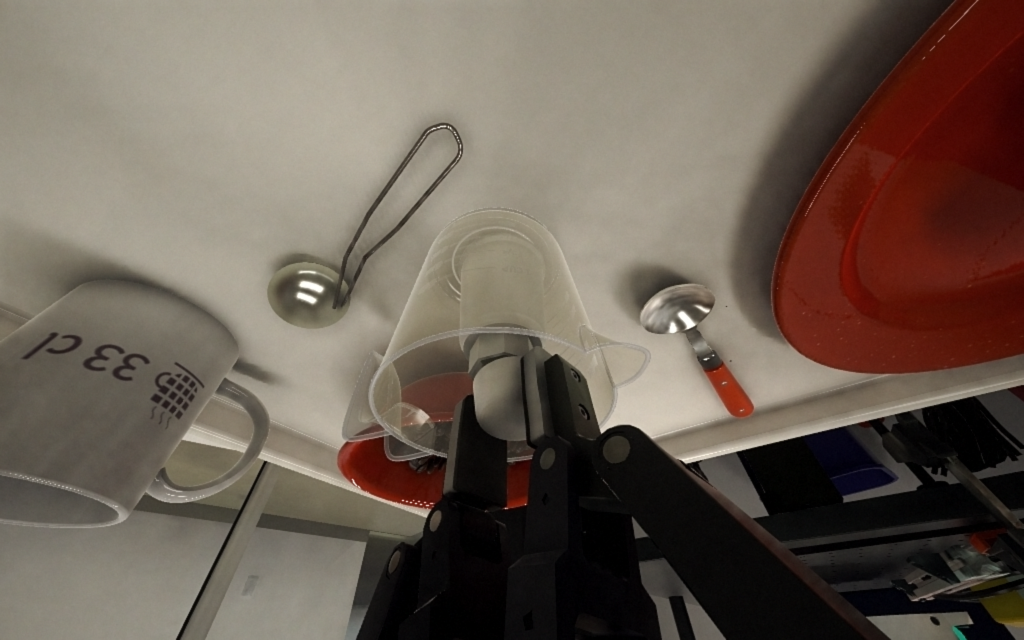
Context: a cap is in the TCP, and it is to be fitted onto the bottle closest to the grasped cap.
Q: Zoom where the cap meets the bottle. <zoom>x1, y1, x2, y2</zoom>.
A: <zoom>450, 310, 590, 450</zoom>
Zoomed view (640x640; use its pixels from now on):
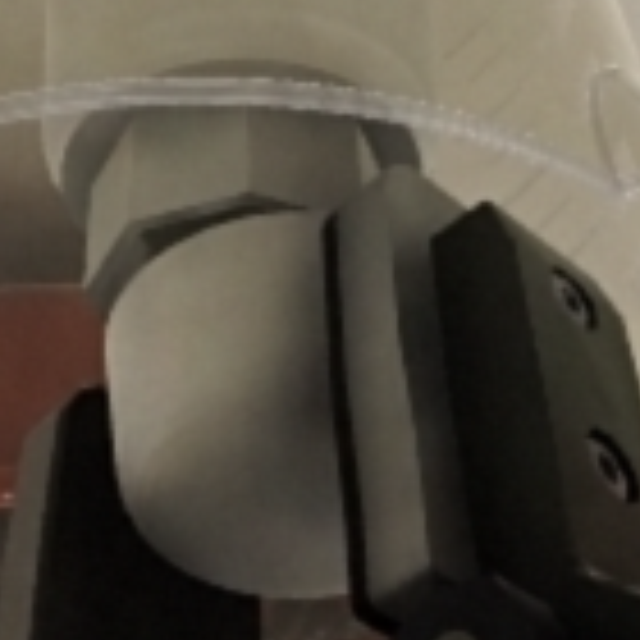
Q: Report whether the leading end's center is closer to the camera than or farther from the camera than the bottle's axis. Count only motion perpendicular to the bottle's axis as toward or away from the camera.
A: farther
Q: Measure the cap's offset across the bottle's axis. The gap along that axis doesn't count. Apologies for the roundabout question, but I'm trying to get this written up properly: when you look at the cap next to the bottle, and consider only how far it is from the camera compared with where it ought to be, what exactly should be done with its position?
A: Move it closer to the camera
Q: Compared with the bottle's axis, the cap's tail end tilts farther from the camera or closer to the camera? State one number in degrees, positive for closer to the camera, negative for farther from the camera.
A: 7
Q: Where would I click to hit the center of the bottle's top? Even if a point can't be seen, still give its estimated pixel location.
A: (243,294)
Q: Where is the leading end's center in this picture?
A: (296,349)
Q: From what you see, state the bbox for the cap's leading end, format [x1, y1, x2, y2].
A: [105, 211, 486, 467]
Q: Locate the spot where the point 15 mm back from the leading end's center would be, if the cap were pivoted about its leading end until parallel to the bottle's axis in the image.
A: (303,513)
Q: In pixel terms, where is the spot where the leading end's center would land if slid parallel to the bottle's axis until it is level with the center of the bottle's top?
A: (295,322)
